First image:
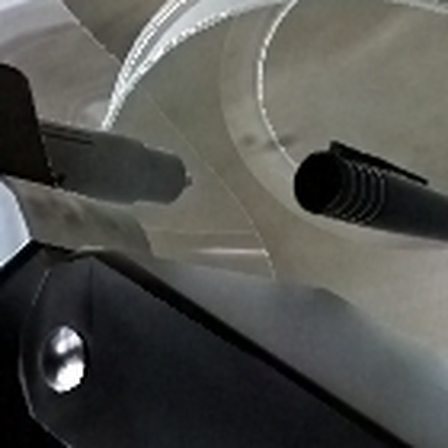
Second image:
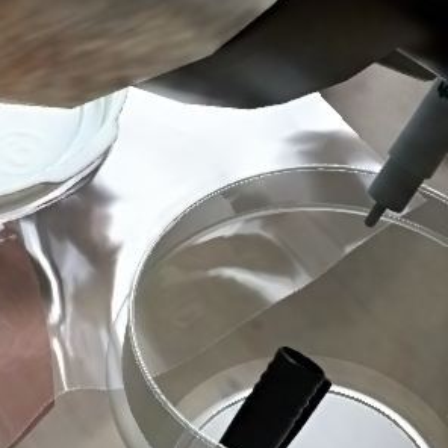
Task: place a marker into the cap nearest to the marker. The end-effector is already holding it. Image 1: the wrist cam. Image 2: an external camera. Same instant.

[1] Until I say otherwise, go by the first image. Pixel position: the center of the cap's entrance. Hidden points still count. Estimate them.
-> (318, 182)

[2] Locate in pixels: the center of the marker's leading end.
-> (190, 182)

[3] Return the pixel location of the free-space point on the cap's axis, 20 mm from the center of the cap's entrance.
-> (246, 161)

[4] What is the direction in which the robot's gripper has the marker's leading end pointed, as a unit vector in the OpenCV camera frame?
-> [0.74, 0.15, 0.65]

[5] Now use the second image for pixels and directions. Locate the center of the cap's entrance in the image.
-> (303, 360)

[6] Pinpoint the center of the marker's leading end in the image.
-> (367, 226)

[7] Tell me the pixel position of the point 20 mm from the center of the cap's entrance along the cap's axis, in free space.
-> (351, 288)

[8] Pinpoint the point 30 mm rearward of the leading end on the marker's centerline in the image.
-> (443, 114)

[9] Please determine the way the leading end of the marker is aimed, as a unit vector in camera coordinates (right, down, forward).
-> [-0.47, 0.78, 0.41]

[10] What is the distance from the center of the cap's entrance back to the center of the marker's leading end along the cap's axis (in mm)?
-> 34.2 mm

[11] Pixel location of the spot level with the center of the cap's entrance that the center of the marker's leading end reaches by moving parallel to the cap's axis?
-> (283, 353)

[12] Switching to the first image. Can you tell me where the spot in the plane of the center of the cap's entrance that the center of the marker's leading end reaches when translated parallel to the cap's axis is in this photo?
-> (320, 216)

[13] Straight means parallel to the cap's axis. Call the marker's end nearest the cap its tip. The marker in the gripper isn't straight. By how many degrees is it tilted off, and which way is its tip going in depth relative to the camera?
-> 9.7°, tip away from the camera

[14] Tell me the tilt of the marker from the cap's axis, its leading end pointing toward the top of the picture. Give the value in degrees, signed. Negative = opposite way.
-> 2.9

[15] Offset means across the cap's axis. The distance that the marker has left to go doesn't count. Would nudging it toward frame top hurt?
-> No

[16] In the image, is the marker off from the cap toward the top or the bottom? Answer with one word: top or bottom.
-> bottom

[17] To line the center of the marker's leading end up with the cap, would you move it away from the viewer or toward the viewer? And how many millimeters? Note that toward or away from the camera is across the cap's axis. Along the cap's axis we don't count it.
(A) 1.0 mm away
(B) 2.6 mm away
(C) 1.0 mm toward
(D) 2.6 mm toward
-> B
